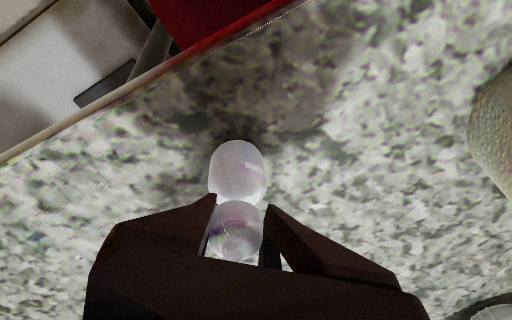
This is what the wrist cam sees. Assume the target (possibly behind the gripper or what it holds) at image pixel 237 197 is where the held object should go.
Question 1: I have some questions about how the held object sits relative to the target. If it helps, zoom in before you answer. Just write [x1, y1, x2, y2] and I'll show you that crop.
[150, 110, 320, 280]
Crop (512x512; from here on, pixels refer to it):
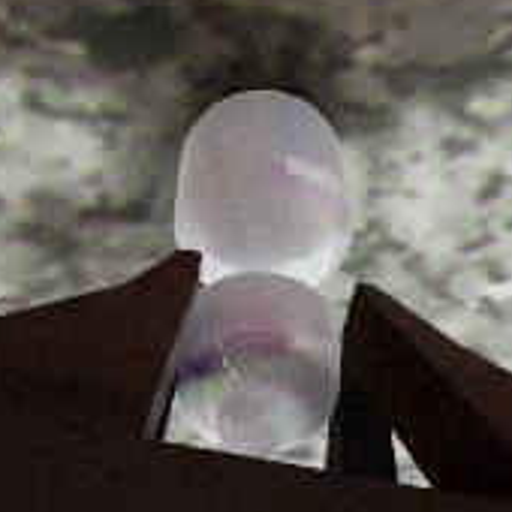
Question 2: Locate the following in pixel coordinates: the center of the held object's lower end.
(261, 330)
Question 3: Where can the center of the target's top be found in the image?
(264, 264)
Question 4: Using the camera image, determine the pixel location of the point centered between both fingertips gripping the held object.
(268, 307)
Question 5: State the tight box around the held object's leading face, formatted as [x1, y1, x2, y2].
[180, 268, 342, 387]
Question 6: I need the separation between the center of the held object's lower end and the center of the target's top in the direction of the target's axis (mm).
22.5
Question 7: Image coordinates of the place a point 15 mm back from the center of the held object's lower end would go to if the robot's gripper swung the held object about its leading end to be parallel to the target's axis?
(263, 411)
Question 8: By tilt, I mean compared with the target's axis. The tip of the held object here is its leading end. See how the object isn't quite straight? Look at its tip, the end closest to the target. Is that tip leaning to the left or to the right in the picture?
Right
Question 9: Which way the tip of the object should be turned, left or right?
It should be turned to the left.
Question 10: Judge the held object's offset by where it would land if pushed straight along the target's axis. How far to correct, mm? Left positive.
-0.7 mm
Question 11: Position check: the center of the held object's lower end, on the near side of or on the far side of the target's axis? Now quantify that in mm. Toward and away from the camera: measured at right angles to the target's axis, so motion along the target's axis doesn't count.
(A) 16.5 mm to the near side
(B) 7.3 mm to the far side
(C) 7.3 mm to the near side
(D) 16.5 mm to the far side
C
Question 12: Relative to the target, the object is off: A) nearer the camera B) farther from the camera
A
